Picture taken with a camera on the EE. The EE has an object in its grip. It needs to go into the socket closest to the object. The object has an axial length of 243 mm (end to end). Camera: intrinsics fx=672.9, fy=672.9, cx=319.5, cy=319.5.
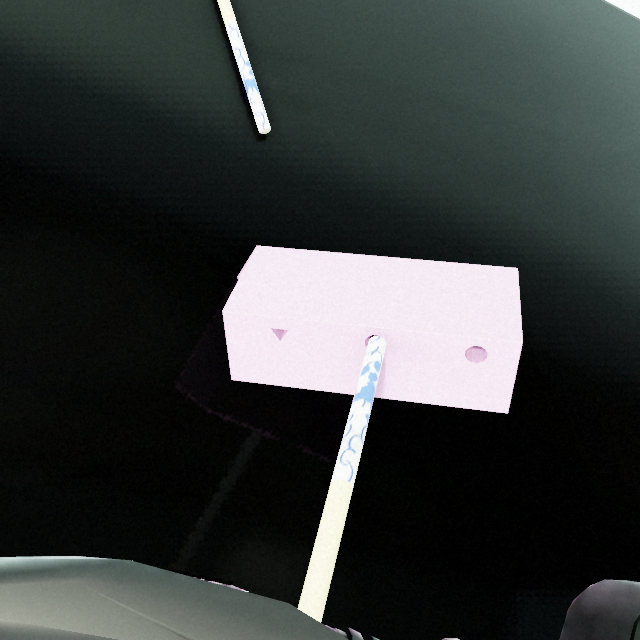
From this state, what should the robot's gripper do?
Shift the object 0.8 mm to the left and 2.2 mm away from the viewer. Then slide it straight in.
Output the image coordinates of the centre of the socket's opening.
[375, 343]
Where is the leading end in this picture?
[377, 341]
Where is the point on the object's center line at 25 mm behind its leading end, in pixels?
[367, 382]
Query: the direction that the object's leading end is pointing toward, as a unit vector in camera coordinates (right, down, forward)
[0.22, -0.59, 0.78]
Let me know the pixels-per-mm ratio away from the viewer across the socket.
1.9
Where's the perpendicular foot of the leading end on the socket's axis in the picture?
[375, 345]
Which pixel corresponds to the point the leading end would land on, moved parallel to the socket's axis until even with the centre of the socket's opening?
[378, 339]
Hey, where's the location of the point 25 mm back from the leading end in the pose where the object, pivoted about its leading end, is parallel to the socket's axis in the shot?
[369, 382]
